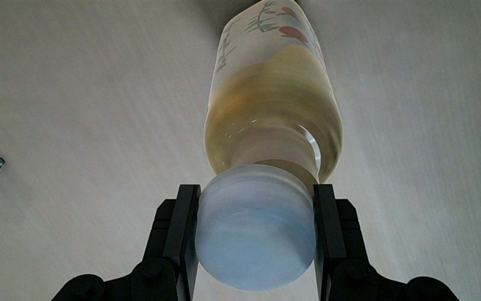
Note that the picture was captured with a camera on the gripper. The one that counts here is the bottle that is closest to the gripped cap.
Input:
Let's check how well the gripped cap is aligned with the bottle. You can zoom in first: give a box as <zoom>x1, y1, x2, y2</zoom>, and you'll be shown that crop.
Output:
<zoom>130, 61, 370, 301</zoom>
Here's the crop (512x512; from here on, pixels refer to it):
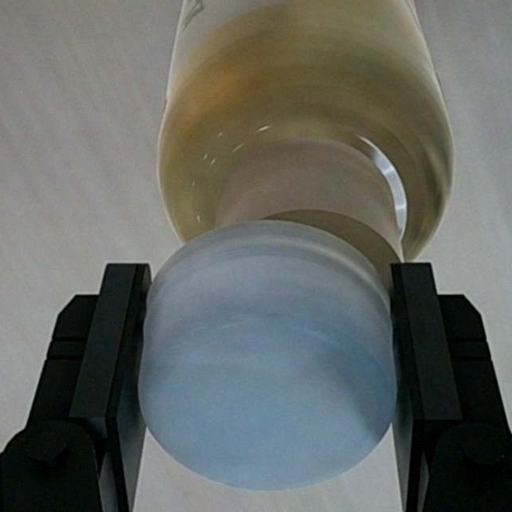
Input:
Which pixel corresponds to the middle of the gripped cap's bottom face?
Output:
(267, 319)
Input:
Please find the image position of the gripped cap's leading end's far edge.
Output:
(268, 407)
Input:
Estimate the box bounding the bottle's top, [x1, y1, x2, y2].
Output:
[207, 209, 407, 371]
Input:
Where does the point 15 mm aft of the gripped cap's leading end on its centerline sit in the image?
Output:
(267, 383)
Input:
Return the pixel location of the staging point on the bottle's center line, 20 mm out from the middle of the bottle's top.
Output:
(308, 369)
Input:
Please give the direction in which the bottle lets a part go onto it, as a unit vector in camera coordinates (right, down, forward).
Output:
[0.05, -0.51, 0.86]
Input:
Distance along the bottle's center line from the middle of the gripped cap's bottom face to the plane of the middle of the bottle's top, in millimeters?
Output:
10 mm
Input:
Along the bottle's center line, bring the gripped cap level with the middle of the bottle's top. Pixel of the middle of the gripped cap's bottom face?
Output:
(269, 283)
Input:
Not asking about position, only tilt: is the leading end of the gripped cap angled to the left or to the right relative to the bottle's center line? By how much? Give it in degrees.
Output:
1 degree left
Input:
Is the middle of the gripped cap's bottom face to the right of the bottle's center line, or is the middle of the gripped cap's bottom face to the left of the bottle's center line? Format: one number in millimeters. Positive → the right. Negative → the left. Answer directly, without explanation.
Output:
-7
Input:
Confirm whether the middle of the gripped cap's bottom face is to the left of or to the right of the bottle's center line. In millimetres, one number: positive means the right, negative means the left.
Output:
-7
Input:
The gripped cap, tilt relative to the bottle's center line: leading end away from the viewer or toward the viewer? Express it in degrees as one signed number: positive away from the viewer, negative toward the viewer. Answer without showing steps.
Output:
-3
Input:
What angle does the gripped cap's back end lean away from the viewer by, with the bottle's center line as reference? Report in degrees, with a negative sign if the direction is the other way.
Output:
+3
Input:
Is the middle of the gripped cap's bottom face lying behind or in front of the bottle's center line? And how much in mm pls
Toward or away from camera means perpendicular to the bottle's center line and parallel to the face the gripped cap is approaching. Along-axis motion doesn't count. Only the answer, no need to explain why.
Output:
2 mm in front
